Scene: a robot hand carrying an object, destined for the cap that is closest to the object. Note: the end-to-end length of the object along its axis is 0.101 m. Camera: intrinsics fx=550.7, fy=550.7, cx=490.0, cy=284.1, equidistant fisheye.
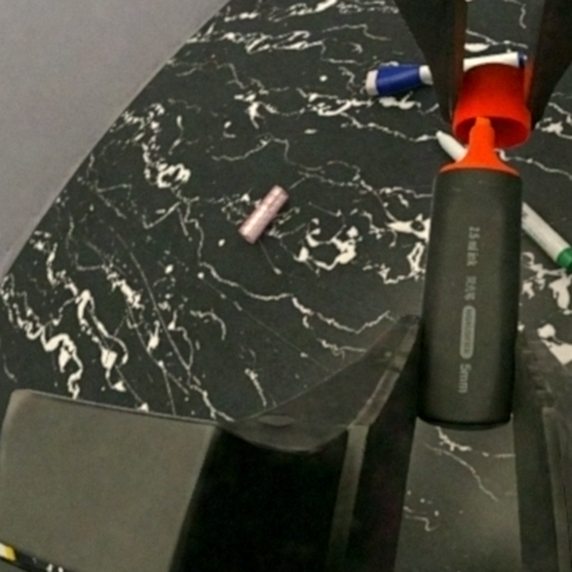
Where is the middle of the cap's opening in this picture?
(491, 132)

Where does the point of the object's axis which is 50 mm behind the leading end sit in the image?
(474, 247)

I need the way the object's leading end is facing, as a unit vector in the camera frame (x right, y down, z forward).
[0.05, -0.91, 0.42]

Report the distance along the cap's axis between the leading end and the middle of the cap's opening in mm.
2.9 mm

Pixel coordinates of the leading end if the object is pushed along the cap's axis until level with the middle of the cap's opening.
(483, 111)

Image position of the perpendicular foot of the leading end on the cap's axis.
(490, 138)

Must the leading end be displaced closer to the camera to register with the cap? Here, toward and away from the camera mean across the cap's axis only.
no

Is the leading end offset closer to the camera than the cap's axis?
yes

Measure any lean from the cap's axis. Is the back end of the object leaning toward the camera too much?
No

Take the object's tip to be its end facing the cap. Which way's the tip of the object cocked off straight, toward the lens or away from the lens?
Toward
